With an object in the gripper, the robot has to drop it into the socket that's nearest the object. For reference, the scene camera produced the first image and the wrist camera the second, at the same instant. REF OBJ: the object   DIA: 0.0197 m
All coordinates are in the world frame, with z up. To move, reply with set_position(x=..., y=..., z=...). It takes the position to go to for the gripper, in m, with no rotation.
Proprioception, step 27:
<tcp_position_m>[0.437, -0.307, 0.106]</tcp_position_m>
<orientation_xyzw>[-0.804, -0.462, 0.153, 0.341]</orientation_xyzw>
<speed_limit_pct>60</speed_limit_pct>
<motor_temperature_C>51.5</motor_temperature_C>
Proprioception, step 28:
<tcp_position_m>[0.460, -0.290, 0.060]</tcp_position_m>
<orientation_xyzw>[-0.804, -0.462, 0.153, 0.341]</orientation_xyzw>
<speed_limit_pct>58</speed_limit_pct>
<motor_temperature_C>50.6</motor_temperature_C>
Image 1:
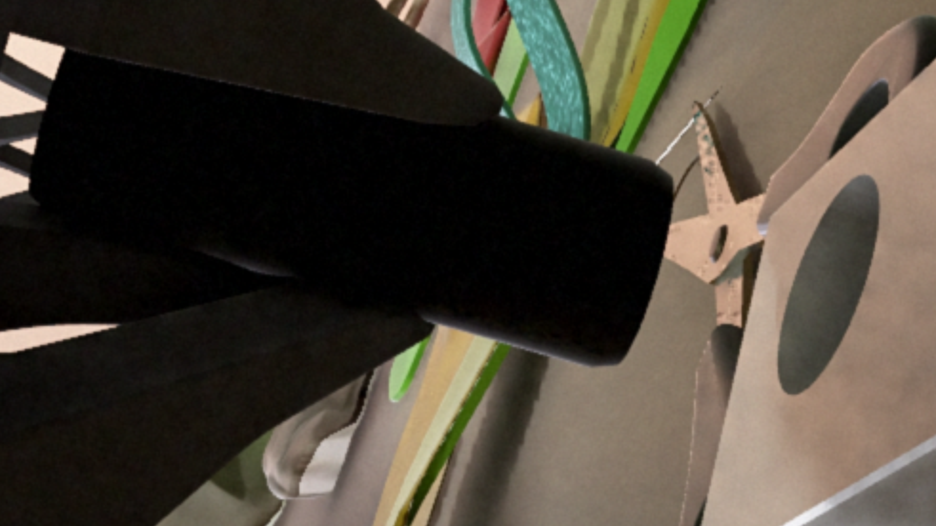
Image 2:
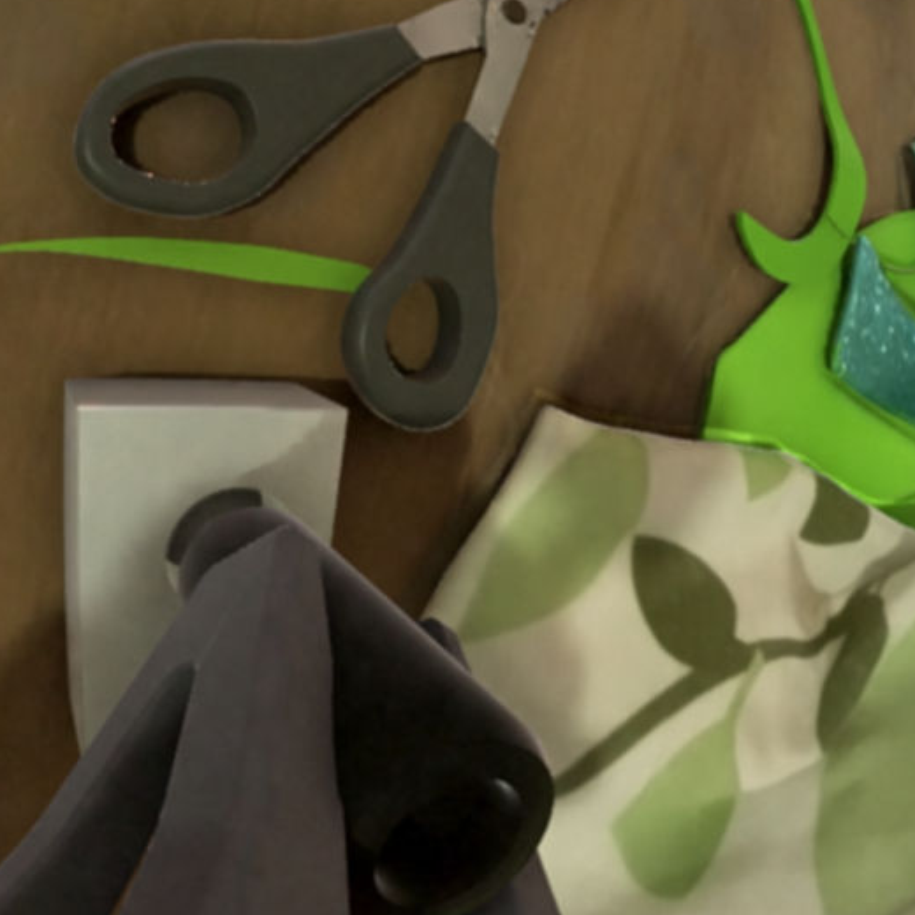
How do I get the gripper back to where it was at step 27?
set_position(x=0.437, y=-0.307, z=0.106)
